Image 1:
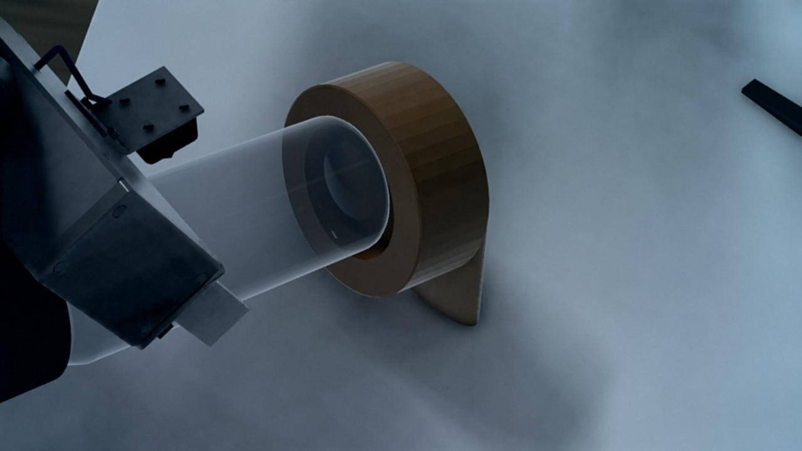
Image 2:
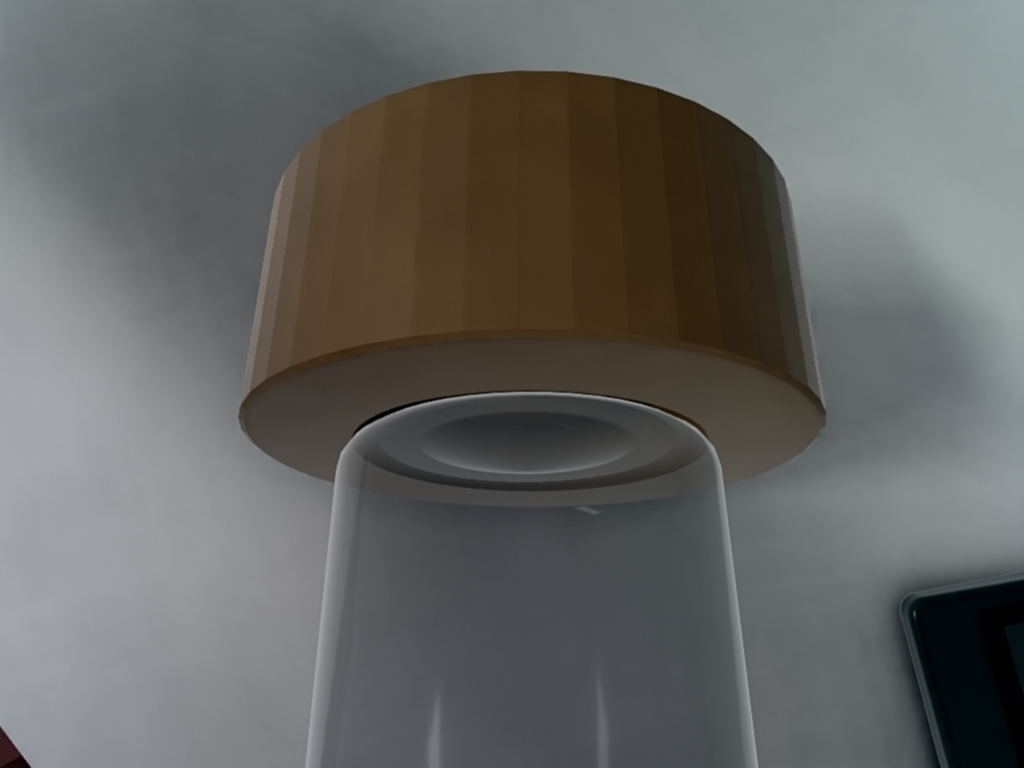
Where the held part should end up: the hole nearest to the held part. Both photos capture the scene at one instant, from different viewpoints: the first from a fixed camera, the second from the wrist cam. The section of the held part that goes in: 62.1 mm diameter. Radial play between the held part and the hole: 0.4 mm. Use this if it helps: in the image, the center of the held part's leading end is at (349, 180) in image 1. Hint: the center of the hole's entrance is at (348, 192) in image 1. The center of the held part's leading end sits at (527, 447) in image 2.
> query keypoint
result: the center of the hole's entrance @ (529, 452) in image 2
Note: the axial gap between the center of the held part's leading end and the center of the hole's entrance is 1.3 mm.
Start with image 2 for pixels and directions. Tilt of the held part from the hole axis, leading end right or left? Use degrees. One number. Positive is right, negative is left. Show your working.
Leading end at (527, 447)
30 mm back along its center line: (528, 635)
If it were straight, that would be at (527, 635)
The difference has a component of 1.9 px right
At about 6.51 px/mm, that's 1.9 / 6.51 = 0.3 mm
Its tail end leans asin(0.3 / 30) = 1° that way, so its leading end points left
=> -1
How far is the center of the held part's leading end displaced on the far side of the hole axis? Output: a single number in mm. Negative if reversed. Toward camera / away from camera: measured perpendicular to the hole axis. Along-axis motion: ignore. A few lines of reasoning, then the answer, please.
Image 2: leading end at (527, 447), hole at (529, 452)
Image 1: leading end at (349, 180), hole at (348, 192)
Let g be the gap along the axis, d the offset away from image 2's camera, and s the offset to the right in image 2
s ≈ -0.4 mm
In image 2 it looks -0.9 mm out along the axis: 0.96 g + 0.27 d = -0.9
In image 1 it looks -5.0 mm across the axis (down is positive): 0.58 d + 0.81 s = -5.0
Solving: g = 1.3 mm, d = -8.1 mm
=> -8.1
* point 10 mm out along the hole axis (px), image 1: (330, 199)
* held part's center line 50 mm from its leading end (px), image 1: (259, 214)
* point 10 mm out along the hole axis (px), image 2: (529, 507)
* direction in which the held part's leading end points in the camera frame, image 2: [0.00, -0.93, 0.37]
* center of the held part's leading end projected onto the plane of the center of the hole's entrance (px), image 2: (527, 439)
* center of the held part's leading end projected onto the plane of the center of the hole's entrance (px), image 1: (351, 179)
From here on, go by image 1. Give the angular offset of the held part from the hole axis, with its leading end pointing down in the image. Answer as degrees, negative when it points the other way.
0
